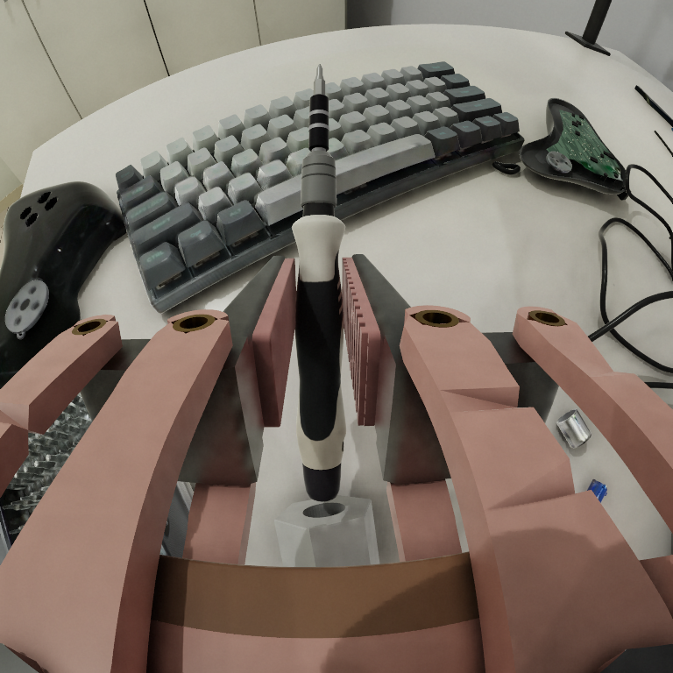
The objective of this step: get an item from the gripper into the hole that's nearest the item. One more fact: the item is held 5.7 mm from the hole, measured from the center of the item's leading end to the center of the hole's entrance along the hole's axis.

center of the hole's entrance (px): [324, 509]
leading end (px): [322, 496]
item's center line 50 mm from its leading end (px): [319, 359]
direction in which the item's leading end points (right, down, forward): [0.01, 0.99, 0.11]
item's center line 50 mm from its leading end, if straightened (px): [303, 359]
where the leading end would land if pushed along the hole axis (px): [325, 511]
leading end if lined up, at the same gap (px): [321, 495]

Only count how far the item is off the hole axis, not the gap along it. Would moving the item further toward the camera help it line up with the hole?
No

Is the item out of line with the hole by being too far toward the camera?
Yes

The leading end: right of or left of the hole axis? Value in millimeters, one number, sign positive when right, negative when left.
0.3

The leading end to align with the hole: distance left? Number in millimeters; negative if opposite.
0.3

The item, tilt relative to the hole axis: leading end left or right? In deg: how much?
left, 6°

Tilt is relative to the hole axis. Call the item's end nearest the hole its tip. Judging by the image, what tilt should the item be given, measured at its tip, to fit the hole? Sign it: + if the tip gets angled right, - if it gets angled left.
6°

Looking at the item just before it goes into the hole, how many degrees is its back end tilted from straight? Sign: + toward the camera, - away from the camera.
+16°

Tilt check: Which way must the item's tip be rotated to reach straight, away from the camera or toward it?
The tip must be rotated 16° toward the camera.

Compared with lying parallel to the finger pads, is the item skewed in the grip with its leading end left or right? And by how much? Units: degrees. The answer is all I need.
0°
